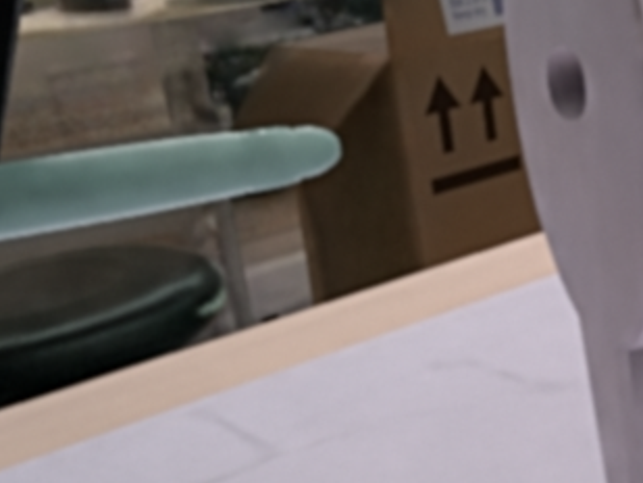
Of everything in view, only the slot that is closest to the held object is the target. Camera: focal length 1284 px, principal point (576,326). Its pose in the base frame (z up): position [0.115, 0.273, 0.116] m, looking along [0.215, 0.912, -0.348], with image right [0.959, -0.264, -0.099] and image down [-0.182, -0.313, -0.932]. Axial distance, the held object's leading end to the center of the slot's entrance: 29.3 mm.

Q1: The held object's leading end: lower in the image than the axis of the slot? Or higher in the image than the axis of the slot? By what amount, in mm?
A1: 3 mm lower
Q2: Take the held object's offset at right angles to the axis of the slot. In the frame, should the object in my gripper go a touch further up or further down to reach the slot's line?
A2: up
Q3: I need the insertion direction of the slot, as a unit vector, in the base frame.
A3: [1.00, 0.00, 0.00]
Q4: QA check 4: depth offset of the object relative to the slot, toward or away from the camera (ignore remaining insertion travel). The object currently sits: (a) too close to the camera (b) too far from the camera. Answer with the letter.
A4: a
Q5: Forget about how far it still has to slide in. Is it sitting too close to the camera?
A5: Yes
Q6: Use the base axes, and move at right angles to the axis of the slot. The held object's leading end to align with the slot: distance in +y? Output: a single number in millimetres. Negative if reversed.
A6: 5
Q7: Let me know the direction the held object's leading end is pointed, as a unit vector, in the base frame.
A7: [1.00, -0.01, 0.01]
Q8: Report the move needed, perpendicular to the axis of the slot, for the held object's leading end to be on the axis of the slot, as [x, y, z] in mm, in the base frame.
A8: [0.0, 4.8, 2.5]
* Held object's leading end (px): (339,146)
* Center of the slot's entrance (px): (565,83)
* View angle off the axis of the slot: 76 deg
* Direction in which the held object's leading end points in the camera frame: [0.96, -0.19, 0.20]
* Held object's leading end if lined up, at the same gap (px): (332,118)
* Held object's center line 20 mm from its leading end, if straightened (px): (165,172)
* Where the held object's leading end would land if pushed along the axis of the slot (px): (577,109)
